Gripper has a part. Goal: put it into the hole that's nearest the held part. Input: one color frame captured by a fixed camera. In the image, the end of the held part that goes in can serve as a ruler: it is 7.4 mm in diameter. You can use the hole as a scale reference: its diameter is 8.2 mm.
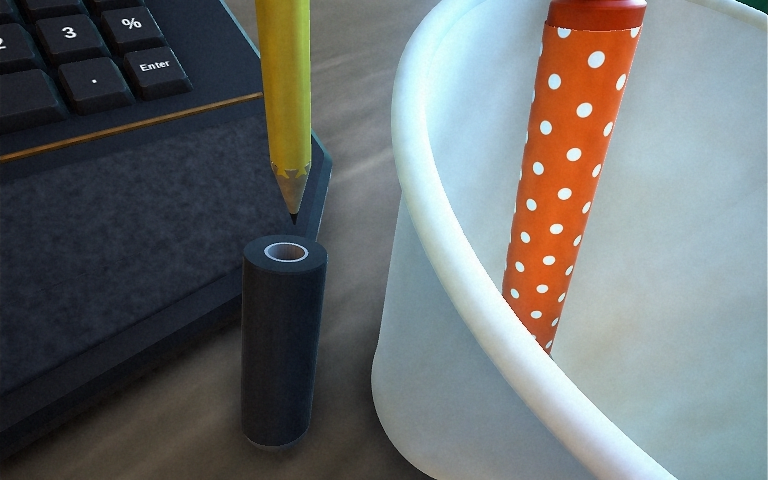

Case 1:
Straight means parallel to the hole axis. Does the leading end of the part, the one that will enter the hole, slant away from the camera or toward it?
away
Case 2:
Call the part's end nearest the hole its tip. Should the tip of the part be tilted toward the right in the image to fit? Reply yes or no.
no
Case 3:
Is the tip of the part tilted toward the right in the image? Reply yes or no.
yes
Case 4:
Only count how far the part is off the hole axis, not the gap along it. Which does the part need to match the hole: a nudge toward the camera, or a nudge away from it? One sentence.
It needs a nudge away from the camera.
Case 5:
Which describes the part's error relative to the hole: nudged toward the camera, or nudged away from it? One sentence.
It's nudged toward the camera.
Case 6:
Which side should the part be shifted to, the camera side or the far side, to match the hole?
The far side, 2.2 mm.
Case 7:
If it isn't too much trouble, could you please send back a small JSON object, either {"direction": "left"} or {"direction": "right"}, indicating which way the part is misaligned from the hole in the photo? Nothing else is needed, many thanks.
{"direction": "right"}
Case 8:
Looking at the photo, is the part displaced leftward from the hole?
No
